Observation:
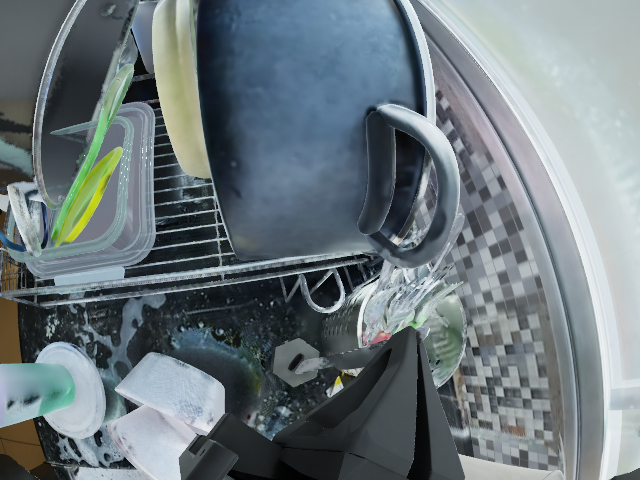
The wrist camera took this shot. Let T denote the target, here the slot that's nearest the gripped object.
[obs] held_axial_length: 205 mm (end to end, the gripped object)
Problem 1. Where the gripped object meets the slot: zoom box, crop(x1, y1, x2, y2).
crop(250, 320, 350, 420)
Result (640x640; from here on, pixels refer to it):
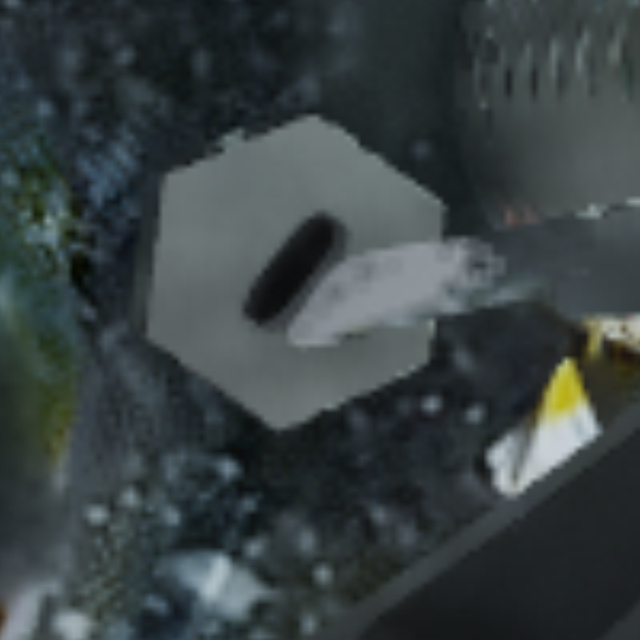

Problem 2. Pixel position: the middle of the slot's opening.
(296, 272)

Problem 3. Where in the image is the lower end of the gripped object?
(312, 304)

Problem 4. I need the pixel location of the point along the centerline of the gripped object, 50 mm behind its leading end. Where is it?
(405, 289)

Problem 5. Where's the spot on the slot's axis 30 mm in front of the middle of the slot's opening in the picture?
(329, 288)

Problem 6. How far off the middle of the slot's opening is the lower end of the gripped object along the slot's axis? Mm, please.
Can't tell exactly when looking along the axis: roughly 0 to 13 mm. A look from the side would help.

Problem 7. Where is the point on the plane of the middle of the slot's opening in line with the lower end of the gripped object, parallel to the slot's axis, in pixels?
(309, 302)

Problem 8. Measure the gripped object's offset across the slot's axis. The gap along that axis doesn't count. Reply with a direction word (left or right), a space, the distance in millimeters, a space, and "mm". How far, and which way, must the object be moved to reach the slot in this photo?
left 2.2 mm

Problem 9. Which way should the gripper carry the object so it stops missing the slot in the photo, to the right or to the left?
It should carry it to the left.

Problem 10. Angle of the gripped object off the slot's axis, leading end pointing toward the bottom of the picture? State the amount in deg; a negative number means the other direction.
+8.3

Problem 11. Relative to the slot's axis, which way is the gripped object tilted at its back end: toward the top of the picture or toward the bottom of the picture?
Up

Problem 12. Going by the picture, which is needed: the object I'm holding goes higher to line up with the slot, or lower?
higher

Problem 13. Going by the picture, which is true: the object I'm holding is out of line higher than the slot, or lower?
lower

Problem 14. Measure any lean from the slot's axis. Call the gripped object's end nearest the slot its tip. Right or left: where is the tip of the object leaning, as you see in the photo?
left

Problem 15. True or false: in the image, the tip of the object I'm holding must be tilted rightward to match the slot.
True
